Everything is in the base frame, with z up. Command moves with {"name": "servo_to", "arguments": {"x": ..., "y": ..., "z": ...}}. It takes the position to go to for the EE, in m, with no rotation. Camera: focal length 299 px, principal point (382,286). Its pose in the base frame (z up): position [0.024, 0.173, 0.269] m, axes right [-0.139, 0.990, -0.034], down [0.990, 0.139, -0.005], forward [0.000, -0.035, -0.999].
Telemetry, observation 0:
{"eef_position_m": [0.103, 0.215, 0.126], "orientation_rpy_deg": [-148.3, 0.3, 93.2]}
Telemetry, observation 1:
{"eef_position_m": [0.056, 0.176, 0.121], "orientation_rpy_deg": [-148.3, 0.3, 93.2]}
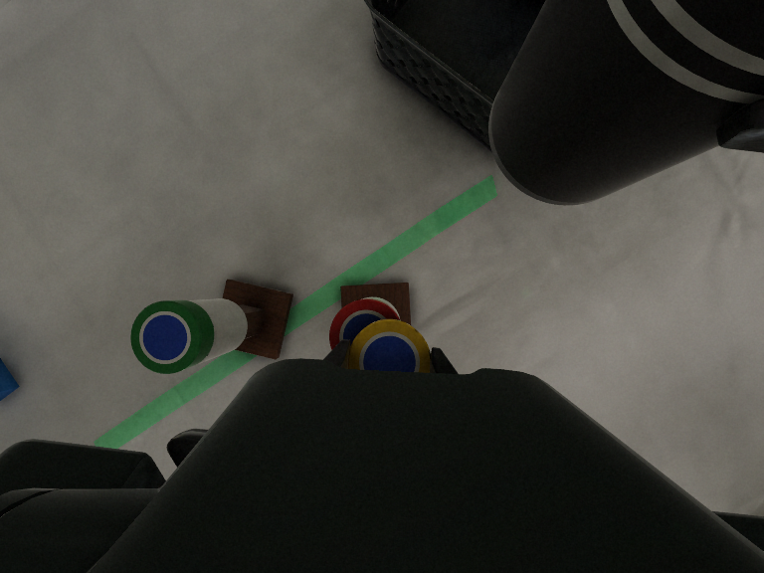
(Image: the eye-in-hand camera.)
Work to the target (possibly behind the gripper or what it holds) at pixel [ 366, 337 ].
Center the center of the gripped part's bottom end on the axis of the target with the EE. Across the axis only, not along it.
{"name": "servo_to", "arguments": {"x": 0.048, "y": 0.162, "z": 0.121}}
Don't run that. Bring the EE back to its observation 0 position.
{"name": "servo_to", "arguments": {"x": 0.103, "y": 0.215, "z": 0.126}}
